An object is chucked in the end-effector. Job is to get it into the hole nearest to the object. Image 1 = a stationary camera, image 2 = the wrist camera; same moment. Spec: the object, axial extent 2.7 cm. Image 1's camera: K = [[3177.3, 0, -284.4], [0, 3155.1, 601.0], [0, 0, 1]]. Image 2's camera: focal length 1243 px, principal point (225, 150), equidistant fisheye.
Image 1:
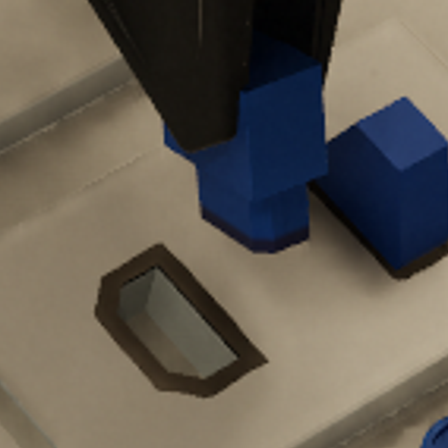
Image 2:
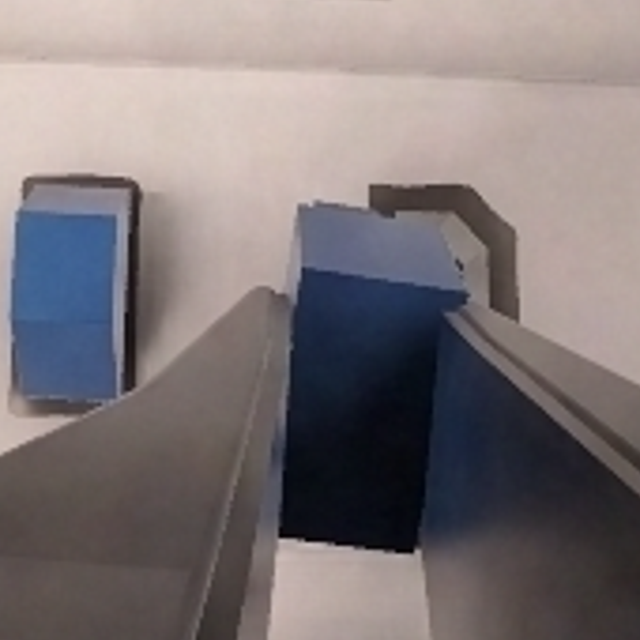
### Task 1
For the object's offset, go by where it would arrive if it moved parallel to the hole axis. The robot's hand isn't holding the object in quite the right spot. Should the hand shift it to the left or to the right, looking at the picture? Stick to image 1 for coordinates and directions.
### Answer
It should shift it to the left.
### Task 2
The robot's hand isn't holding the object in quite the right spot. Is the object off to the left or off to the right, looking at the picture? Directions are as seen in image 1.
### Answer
It's off to the right.
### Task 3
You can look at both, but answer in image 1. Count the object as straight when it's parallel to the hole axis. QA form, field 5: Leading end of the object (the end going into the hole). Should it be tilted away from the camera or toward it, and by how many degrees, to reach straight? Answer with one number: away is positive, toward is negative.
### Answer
21°
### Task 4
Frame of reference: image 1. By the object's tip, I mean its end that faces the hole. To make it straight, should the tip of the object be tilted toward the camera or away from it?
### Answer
The tip should be tilted 21° away from the camera.
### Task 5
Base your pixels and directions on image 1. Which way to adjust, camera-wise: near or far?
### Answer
Near.
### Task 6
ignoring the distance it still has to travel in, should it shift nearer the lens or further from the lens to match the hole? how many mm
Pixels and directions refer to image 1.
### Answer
nearer the lens, 10.8 mm
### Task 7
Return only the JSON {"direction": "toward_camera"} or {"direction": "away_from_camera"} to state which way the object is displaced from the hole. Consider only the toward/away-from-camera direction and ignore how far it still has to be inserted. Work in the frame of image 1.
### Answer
{"direction": "away_from_camera"}
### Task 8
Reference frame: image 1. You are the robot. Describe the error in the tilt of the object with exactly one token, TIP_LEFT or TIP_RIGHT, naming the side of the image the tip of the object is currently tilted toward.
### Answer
TIP_RIGHT
